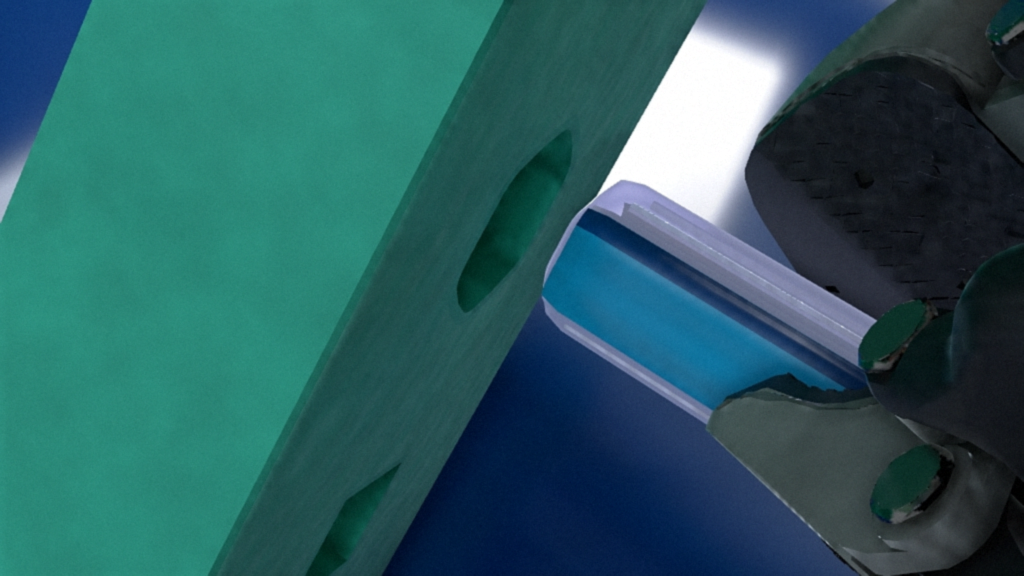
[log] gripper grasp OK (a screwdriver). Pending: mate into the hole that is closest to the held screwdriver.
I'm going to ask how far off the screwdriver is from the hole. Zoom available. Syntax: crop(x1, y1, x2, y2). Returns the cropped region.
crop(390, 50, 820, 480)
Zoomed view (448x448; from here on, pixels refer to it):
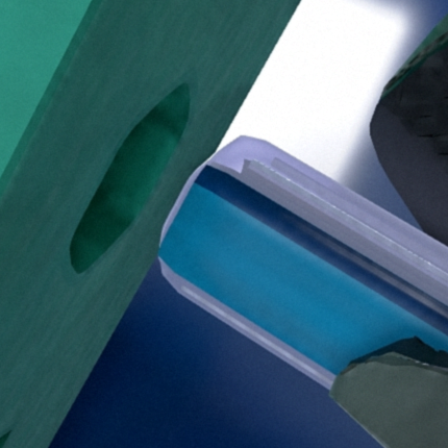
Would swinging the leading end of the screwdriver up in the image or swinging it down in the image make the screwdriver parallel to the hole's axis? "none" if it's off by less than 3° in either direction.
none
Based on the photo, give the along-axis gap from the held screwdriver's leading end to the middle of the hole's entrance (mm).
7.2
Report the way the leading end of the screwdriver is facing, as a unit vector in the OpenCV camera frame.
[-0.81, -0.52, 0.28]
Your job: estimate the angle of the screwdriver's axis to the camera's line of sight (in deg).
75
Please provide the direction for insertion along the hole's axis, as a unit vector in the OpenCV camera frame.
[-0.83, -0.53, 0.20]
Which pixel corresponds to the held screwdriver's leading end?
[191, 198]
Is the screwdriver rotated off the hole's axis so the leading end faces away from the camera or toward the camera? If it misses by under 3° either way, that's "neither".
Away
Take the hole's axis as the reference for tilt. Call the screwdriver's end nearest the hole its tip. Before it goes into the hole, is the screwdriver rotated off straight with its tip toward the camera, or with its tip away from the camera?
It's rotated with its tip away from the camera.
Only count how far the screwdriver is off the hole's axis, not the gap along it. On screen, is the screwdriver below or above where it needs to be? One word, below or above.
above
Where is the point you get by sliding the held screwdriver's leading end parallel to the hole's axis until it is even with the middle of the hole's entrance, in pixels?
[145, 170]
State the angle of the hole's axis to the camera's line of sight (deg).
77
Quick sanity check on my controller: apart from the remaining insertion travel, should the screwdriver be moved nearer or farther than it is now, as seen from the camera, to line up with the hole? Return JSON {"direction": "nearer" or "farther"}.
{"direction": "nearer"}
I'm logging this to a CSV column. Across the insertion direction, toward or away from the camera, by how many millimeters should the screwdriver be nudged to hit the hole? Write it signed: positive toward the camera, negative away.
3.8
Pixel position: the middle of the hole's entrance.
[132, 180]
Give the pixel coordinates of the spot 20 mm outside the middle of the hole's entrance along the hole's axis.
[263, 261]
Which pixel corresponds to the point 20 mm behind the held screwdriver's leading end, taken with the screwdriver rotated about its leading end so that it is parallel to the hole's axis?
[322, 279]
